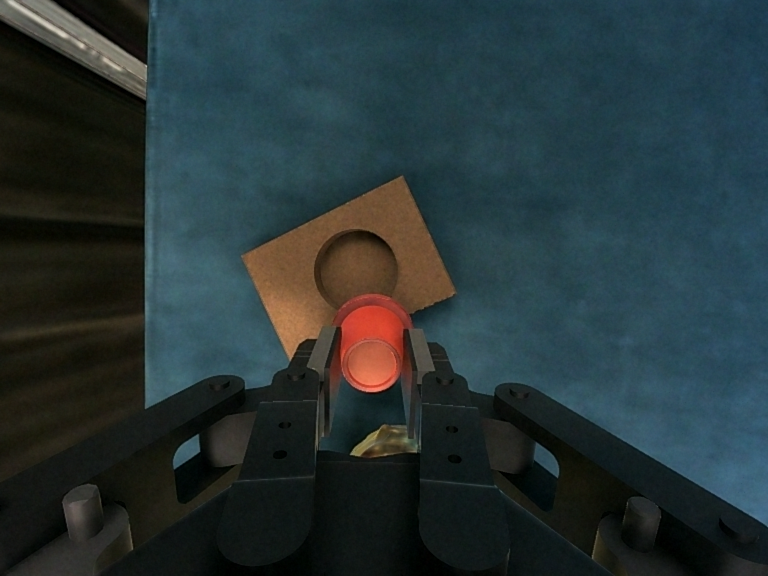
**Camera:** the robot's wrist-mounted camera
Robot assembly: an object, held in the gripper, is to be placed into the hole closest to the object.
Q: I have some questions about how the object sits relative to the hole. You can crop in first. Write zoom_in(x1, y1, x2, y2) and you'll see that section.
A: zoom_in(140, 180, 490, 530)
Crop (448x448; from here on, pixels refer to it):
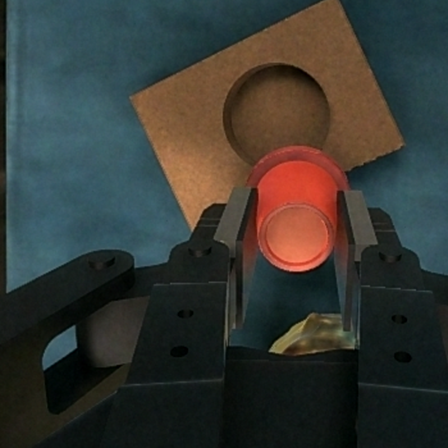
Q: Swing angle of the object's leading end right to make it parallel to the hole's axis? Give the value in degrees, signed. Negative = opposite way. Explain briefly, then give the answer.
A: Leading end at (297, 195)
30 mm back along its center line: (296, 236)
If it were straight, that would be at (280, 215)
The difference has a component of 15.8 px right
At about 3.75 px/mm, that's 15.8 / 3.75 = 4.2 mm
Its back end leans asin(4.2 / 30) = 8° that way, so its leading end points left
=> 8
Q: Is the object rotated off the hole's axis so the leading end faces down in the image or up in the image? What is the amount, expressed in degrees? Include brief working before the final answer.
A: Leading end at (297, 195)
30 mm back along its center line: (296, 236)
If it were straight, that would be at (280, 215)
The difference has a component of 20.9 px down in the image
At about 3.75 px/mm, that's 20.9 / 3.75 = 5.6 mm
Its back end leans asin(5.6 / 30) = 11° that way, so its leading end points up in the image
=> Up, 11°
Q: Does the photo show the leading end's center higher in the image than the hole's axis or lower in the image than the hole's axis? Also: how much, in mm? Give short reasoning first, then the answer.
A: Leading end at (297, 195), hole at (275, 117)
Gap along the axis ≈ 6.3 mm
Pushed straight in, it lands at (300, 192)
Its miss has a component of 74.4 px down in the image
Scale that way ≈ 3.05 px/mm
Offset = 74.4 / 3.05 = 24.4 mm
=> Lower, 24.4 mm
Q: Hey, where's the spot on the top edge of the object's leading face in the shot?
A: (297, 145)
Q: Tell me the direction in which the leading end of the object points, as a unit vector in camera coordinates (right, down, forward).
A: [-0.02, -0.25, 0.97]
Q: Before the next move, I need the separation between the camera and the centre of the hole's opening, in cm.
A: 18.1 cm
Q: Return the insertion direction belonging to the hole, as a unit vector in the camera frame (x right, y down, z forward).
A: [0.12, -0.07, 0.99]
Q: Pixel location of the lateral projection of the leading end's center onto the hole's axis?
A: (272, 118)
